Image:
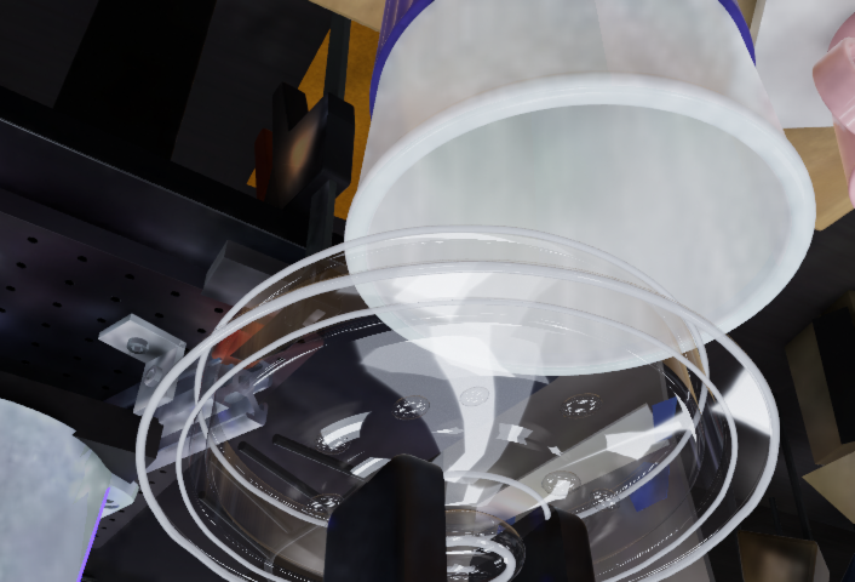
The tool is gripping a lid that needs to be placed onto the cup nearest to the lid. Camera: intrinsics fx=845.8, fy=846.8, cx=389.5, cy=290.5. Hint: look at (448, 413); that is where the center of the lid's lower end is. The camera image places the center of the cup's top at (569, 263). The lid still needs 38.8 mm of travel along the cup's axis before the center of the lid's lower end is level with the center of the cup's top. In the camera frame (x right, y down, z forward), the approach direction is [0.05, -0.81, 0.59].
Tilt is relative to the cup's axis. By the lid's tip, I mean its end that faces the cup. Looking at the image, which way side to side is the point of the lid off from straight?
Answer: Left
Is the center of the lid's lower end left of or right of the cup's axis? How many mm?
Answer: 22.6 mm left
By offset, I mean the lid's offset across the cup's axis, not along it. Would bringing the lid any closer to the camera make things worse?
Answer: Yes
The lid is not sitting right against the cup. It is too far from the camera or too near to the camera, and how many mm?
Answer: Too near to the camera, by 11.5 mm.
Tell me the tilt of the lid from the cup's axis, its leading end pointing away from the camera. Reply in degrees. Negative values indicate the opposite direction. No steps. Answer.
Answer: 9
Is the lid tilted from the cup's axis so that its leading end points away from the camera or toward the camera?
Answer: away
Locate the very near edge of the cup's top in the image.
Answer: (578, 85)
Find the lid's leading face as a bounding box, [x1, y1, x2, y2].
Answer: [194, 223, 705, 538]
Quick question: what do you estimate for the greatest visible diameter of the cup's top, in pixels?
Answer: 476
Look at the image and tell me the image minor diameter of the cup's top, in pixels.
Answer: 288
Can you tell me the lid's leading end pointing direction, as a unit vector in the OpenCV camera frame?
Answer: [0.00, -0.71, 0.71]
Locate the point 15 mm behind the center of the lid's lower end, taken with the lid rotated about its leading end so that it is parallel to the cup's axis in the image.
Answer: (447, 500)
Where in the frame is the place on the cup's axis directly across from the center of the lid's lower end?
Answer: (586, 442)
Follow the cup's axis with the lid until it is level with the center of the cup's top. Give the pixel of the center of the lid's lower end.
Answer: (450, 231)
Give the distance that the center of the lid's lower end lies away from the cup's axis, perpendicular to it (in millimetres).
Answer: 25.4
